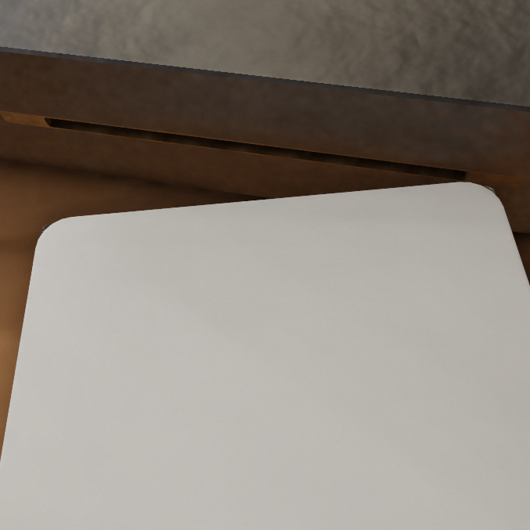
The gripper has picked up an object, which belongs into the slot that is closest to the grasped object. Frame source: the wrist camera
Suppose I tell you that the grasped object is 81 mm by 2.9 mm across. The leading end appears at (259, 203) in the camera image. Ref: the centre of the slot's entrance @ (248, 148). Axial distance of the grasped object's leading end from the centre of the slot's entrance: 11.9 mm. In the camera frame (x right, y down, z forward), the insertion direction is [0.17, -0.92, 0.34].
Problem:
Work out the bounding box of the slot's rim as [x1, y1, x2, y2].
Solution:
[42, 117, 472, 180]
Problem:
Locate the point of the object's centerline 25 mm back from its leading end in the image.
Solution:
(268, 337)
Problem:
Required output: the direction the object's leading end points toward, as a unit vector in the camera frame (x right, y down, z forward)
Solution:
[-0.03, -0.86, 0.50]
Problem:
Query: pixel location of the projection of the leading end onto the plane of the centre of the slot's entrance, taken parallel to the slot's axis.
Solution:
(269, 145)
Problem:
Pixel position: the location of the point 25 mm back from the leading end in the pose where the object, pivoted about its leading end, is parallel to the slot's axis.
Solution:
(236, 341)
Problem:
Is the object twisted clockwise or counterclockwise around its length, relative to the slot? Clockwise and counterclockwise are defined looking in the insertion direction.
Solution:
Counterclockwise
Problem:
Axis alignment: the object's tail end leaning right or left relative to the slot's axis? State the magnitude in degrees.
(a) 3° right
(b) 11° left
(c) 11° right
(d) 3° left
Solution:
c
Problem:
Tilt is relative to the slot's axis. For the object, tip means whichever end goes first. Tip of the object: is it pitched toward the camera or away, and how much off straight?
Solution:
Away, 11°
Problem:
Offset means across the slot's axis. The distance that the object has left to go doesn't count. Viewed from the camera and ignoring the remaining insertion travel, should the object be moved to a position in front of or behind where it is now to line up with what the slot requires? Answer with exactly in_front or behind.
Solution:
behind
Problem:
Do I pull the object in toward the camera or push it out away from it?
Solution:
Push it out away from the camera, 2 mm.
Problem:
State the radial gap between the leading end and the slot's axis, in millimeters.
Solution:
5
